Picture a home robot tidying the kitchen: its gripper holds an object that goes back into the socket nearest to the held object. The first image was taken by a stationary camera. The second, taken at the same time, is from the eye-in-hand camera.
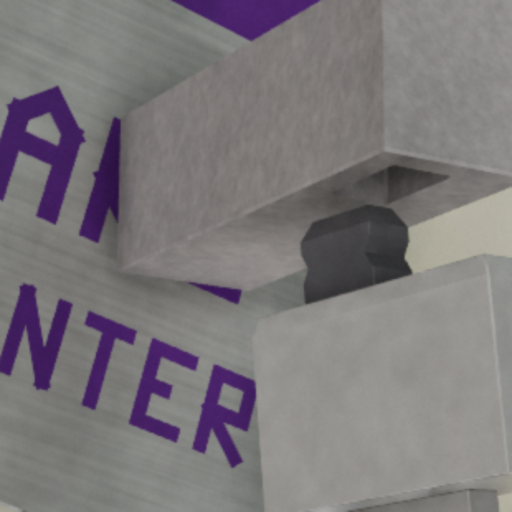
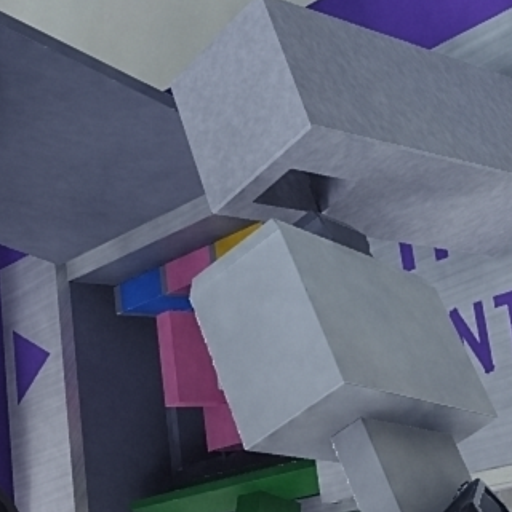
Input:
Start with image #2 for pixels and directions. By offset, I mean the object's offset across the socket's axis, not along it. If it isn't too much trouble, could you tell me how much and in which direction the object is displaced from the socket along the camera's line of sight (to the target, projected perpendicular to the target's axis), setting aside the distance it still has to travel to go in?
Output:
5.7 mm away from the camera

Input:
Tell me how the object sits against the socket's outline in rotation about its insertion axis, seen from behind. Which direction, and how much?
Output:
Clockwise, 11 degrees

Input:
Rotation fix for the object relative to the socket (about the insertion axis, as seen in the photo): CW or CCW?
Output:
CCW

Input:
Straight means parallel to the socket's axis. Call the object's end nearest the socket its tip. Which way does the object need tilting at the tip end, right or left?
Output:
Right

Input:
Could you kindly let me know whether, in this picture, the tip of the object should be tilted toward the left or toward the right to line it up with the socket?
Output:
The tip should be tilted toward the right.

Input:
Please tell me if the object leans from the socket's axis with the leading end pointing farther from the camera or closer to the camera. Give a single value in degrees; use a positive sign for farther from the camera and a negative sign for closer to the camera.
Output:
3
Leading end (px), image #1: (351, 214)
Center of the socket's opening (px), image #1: (389, 185)
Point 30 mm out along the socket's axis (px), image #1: (393, 396)
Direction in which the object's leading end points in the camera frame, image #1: [-0.08, -0.96, 0.27]
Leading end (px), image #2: (319, 224)
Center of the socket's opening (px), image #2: (306, 192)
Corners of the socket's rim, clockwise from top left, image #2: (251, 202), (290, 168), (359, 182), (320, 214)
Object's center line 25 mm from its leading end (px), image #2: (374, 350)
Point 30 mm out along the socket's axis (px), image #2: (365, 352)
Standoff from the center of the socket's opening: 3.7 mm
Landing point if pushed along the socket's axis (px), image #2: (312, 206)
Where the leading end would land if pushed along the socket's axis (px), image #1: (351, 189)

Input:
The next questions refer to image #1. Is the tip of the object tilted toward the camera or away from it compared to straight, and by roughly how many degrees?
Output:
Toward the camera, 2°

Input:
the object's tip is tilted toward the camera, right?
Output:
yes
